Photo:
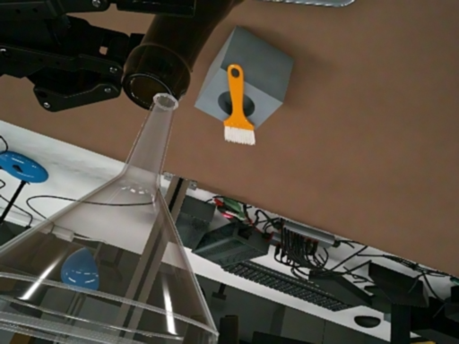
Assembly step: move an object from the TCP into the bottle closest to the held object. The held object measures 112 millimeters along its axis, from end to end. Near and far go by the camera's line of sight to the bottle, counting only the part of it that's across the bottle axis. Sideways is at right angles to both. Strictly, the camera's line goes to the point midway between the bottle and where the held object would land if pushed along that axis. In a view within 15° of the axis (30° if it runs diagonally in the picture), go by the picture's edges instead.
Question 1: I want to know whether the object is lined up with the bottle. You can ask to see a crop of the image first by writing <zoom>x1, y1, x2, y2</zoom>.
<zoom>80, 40, 220, 180</zoom>
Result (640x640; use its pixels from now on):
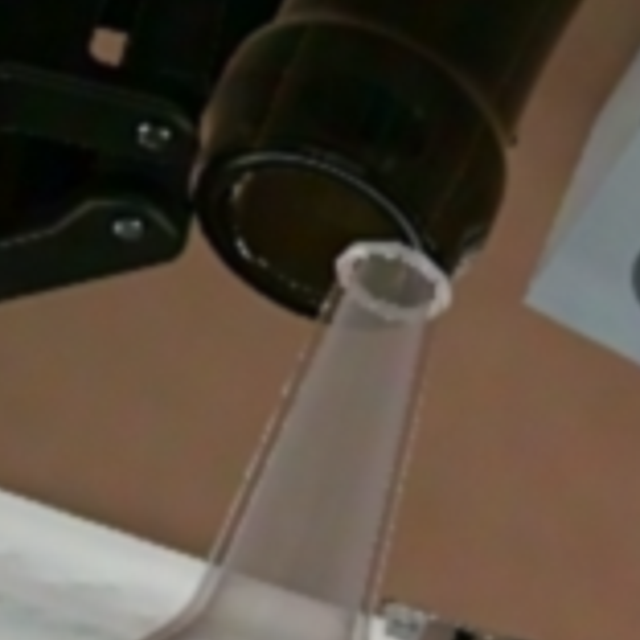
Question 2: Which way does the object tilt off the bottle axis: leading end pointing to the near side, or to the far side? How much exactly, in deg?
Near side, 1 deg
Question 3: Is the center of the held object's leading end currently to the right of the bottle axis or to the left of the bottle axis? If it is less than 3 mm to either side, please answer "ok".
Right
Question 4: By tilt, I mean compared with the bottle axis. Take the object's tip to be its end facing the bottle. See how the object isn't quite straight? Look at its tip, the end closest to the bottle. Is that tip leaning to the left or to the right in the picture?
Left
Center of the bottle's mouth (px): (316, 243)
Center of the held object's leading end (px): (395, 276)
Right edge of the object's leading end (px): (449, 299)
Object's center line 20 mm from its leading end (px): (343, 428)
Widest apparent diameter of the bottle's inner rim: 194 px
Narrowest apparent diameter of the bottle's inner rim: 112 px
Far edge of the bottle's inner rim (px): (294, 292)
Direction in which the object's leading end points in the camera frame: [0.19, -0.86, 0.48]
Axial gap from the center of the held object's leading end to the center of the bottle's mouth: 2 mm
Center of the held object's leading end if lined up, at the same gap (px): (310, 253)
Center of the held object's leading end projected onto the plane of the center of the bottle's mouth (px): (400, 265)
